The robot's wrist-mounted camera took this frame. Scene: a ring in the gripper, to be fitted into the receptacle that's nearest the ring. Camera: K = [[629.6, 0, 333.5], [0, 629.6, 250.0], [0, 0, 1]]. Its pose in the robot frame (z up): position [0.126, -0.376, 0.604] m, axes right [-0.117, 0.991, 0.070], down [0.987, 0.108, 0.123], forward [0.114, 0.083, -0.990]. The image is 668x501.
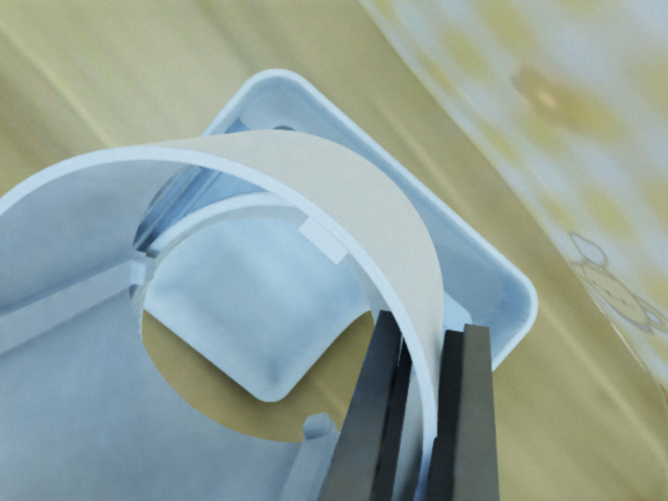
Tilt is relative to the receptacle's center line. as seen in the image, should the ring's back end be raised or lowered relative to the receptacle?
it should be raised.
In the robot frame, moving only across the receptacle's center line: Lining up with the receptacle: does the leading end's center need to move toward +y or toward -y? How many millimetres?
2.8 mm +y
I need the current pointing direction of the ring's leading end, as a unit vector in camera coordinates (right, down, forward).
[0.18, -0.22, 0.96]
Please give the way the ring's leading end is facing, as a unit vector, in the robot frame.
[-0.13, 0.24, -0.96]
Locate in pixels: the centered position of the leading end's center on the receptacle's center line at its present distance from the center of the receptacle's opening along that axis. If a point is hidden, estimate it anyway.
(280, 354)
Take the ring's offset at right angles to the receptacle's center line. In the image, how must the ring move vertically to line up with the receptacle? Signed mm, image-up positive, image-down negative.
-14.5 mm
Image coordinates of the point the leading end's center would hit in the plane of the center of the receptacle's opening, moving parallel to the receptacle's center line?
(276, 288)
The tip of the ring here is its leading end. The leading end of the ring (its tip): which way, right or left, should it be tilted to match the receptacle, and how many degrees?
Left, 14°
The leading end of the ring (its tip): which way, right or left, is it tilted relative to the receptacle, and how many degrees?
Right, 14°
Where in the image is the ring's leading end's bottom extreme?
(281, 448)
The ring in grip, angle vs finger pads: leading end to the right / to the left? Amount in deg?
0°
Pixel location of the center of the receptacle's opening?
(281, 340)
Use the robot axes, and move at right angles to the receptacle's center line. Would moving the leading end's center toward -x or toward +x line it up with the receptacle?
+x
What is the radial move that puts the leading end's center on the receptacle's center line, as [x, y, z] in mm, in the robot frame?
[14.3, 2.8, 0.0]
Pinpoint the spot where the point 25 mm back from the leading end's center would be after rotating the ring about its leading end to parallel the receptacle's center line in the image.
(272, 321)
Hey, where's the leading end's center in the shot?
(275, 298)
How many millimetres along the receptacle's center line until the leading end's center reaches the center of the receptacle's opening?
13.3 mm
